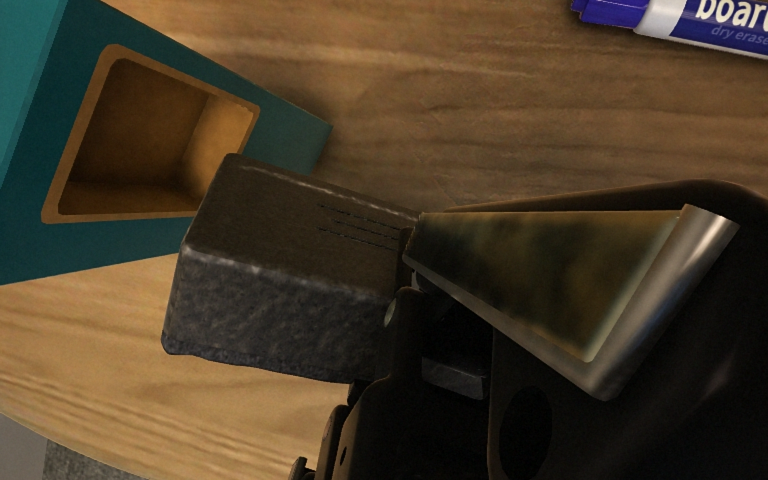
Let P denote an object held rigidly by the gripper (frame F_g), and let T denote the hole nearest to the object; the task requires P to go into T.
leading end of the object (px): (194, 237)
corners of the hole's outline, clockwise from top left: (115, 54), (255, 111), (210, 210), (52, 217)
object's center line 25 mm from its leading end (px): (292, 262)
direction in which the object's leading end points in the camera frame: [-0.92, -0.27, -0.30]
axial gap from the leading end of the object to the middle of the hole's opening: 16.3 mm
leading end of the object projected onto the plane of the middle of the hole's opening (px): (143, 206)
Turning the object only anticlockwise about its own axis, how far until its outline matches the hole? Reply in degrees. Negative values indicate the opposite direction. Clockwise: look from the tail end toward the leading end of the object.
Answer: -17.7
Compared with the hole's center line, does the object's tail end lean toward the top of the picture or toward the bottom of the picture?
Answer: up
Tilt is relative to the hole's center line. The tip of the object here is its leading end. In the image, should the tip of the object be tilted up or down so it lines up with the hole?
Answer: up
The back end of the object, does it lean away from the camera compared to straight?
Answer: Yes
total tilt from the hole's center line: 27.9°
